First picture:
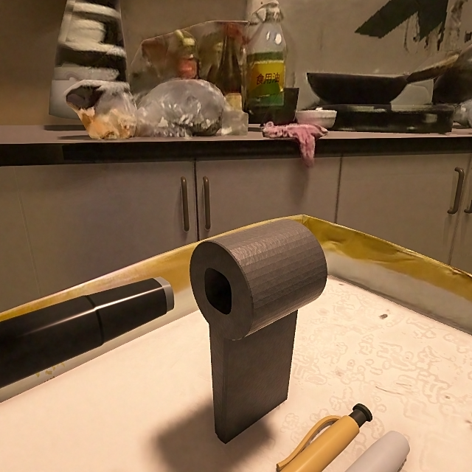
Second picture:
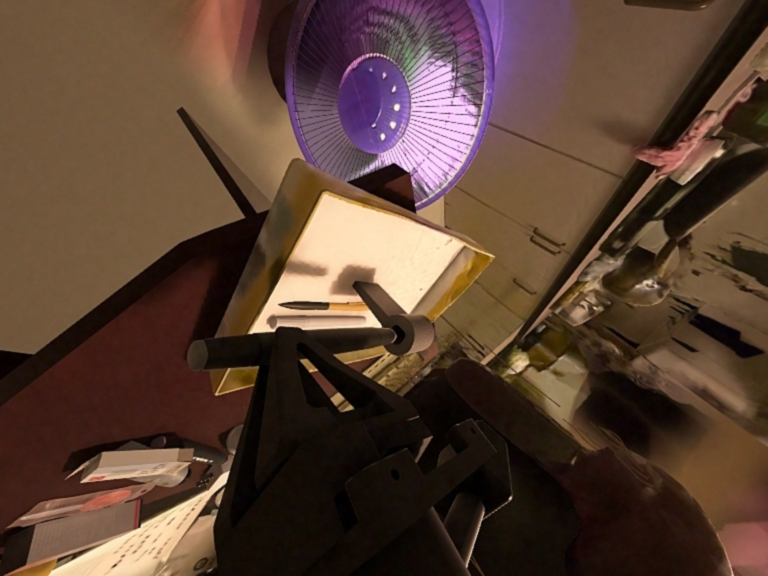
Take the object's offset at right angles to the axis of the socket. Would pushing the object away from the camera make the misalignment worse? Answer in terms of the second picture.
No
